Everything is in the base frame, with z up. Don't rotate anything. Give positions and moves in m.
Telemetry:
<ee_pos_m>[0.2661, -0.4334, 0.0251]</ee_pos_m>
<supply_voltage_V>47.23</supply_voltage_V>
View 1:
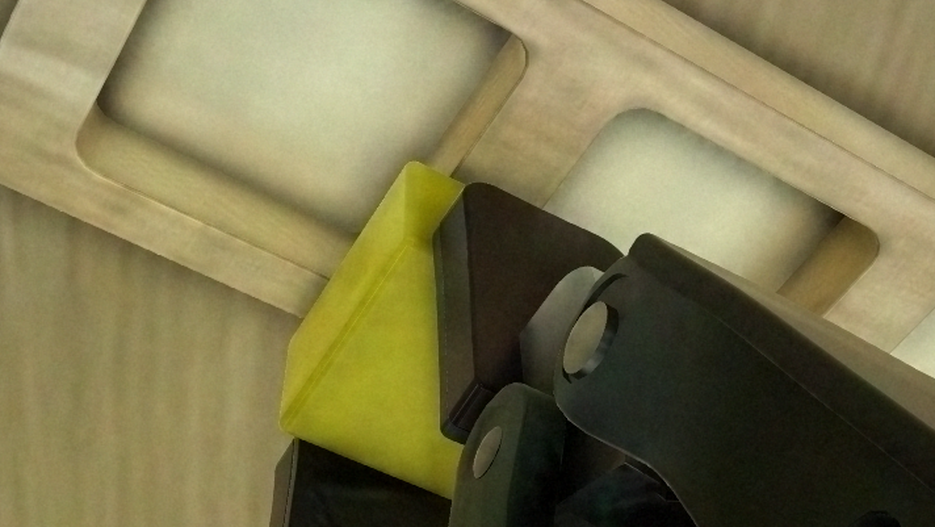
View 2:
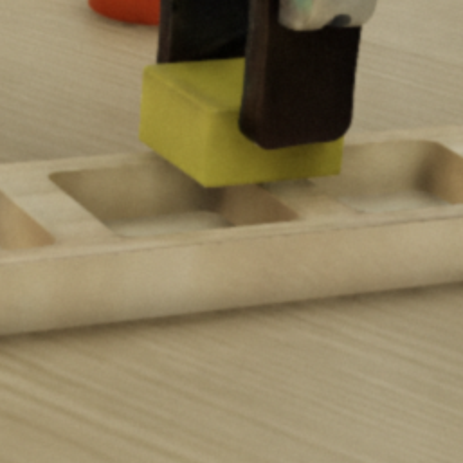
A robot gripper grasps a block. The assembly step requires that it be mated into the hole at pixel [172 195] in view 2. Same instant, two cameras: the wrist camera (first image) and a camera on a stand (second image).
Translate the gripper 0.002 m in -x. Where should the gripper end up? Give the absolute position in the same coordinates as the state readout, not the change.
[0.2641, -0.4334, 0.0251]
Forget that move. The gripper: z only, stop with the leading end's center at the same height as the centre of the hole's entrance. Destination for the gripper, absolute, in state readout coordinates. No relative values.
[0.2661, -0.4334, 0.0240]
